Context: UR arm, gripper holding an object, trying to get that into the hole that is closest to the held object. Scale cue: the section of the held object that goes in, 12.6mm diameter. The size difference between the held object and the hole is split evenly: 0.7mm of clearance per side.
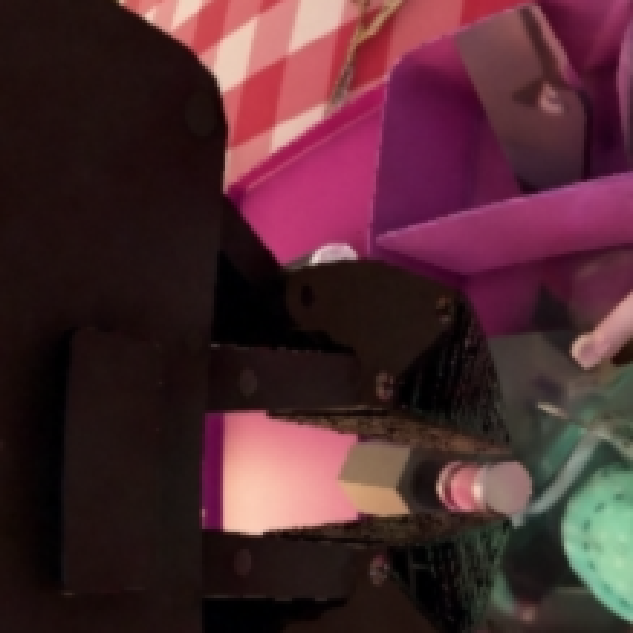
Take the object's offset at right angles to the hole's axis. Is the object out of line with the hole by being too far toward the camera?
Yes

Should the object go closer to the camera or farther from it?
Farther

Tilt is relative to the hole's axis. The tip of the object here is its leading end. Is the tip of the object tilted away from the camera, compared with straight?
Yes

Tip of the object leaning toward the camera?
No

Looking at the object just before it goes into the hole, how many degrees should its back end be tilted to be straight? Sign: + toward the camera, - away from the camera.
-16°
